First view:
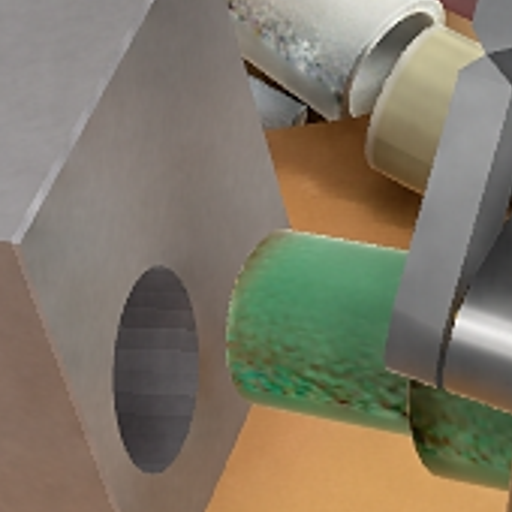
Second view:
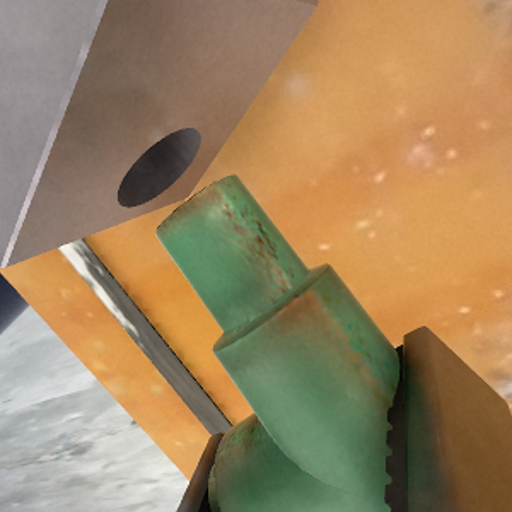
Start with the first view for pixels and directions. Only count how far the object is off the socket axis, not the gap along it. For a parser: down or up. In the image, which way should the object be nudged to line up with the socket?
down
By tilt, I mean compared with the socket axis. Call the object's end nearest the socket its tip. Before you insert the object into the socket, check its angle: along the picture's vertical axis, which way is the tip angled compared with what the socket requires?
Up
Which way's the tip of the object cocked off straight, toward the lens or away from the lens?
Away
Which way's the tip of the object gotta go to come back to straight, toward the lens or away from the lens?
Toward
